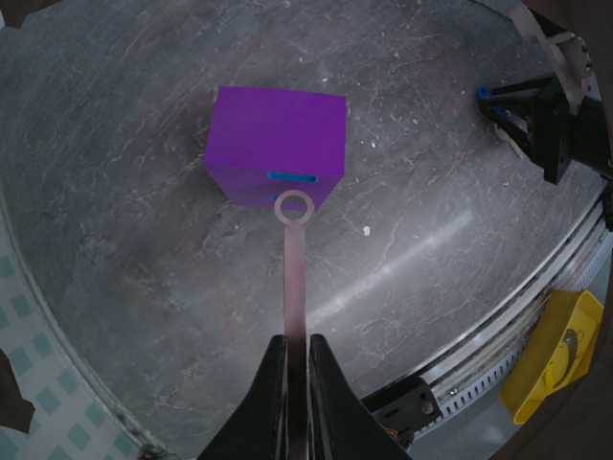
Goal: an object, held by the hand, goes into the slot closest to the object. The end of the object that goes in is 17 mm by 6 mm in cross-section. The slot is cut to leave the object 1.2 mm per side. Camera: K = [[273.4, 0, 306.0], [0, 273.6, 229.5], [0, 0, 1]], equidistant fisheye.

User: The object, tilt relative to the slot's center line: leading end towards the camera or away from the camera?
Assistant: Away

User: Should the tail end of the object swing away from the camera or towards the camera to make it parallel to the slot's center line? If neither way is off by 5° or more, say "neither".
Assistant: Away

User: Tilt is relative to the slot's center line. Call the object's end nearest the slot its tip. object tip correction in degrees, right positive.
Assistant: 5

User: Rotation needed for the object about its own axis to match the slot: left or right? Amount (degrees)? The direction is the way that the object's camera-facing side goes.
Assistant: Right, 4°

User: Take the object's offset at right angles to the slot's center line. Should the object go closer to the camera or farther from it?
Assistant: Closer

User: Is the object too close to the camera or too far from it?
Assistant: Too far

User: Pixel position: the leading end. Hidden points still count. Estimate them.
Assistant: [293, 191]

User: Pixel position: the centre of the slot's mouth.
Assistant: [292, 177]

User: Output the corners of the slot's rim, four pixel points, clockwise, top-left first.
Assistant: [270, 172], [316, 176], [314, 182], [270, 178]

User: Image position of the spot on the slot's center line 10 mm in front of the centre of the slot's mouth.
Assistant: [291, 200]

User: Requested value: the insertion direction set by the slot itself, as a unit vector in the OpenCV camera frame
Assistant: [0.07, -0.99, 0.12]

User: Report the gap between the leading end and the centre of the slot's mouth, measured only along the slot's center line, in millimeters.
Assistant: 5.4 mm

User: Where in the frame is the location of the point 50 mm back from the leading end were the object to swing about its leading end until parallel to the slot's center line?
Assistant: [284, 308]

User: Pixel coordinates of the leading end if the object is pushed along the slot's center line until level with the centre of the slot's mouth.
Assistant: [294, 179]
